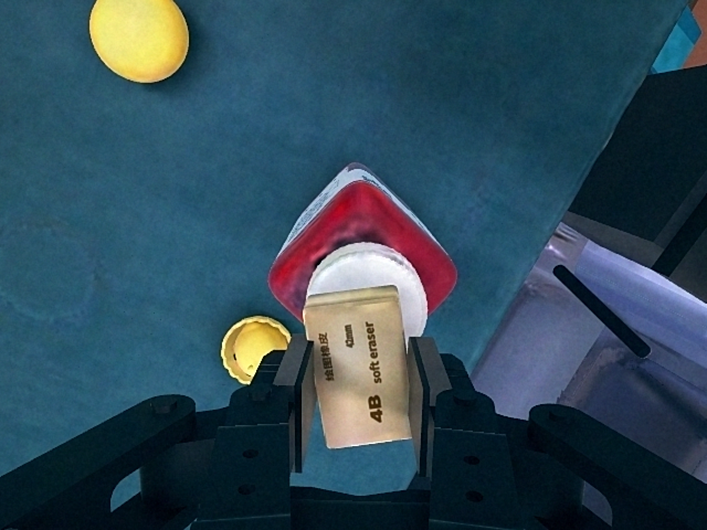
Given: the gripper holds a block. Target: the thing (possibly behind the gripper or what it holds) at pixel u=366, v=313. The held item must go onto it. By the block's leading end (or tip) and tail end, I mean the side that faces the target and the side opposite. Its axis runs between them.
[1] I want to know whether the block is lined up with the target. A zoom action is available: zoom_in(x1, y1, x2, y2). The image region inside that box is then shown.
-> zoom_in(200, 140, 530, 470)
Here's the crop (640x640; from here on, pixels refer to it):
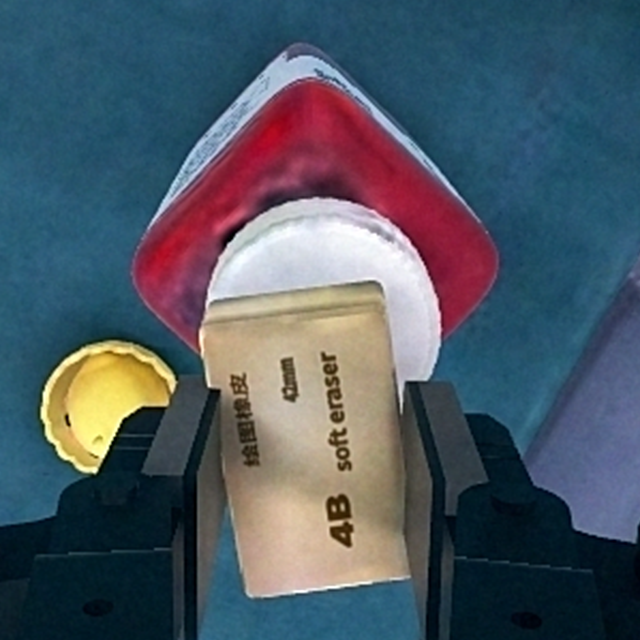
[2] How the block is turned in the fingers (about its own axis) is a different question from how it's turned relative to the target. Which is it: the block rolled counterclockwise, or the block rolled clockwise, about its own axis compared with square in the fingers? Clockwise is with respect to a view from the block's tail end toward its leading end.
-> counterclockwise
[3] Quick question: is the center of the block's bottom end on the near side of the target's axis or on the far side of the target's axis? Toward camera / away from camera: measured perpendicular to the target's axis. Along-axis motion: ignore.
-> far side
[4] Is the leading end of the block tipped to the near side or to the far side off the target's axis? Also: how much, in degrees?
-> 0°
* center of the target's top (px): (322, 336)
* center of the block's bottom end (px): (313, 422)
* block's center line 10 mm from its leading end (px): (313, 450)
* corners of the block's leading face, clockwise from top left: (205, 301), (381, 277), (416, 537), (250, 557)
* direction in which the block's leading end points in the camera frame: [0.02, -0.24, 0.97]
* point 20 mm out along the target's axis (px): (327, 380)
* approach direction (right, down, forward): [-0.01, -0.24, 0.97]
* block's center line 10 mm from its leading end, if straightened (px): (315, 449)
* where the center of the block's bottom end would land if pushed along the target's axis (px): (311, 391)
